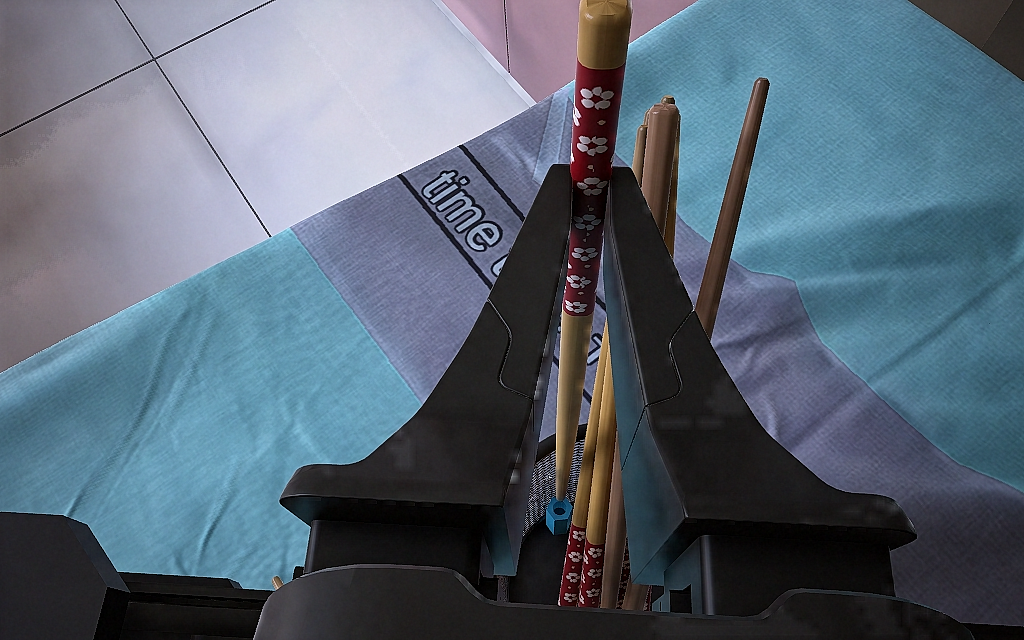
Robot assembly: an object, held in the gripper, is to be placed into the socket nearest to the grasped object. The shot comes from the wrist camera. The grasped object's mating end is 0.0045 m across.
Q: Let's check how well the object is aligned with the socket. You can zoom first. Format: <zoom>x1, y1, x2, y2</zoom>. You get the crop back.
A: <zoom>520, 440, 620, 540</zoom>
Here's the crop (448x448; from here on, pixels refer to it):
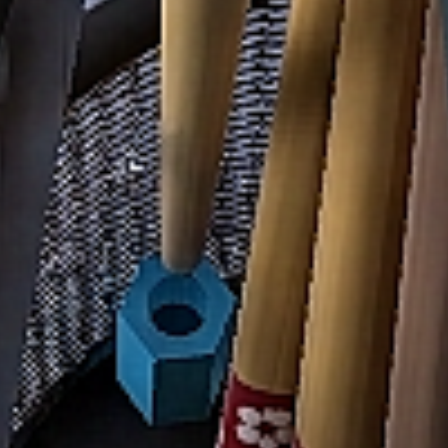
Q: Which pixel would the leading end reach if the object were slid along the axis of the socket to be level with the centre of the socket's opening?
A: (178, 300)
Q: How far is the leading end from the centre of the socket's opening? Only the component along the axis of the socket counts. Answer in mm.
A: Can't tell exactly when looking along the axis: probably 7 to 43 mm. A look from the side would settle it.
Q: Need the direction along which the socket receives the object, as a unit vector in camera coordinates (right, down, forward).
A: [0.04, 0.43, 0.90]
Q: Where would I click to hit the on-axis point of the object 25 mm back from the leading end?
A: (189, 168)
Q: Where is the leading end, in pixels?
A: (181, 256)
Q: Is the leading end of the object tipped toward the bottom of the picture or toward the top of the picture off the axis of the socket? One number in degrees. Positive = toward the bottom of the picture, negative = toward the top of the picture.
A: 4
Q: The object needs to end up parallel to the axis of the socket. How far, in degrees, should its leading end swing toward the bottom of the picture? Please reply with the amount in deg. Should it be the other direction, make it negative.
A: -4
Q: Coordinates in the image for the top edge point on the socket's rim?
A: (176, 274)
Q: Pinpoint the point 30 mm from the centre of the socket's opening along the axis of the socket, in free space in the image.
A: (183, 231)
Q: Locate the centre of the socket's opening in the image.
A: (177, 305)
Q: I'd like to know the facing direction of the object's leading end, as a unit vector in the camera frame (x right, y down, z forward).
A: [0.03, 0.49, 0.87]
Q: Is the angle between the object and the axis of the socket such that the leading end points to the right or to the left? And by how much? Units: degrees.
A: 1 deg left
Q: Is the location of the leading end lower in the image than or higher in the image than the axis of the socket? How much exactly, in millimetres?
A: 1 mm higher
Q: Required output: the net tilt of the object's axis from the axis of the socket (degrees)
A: 4
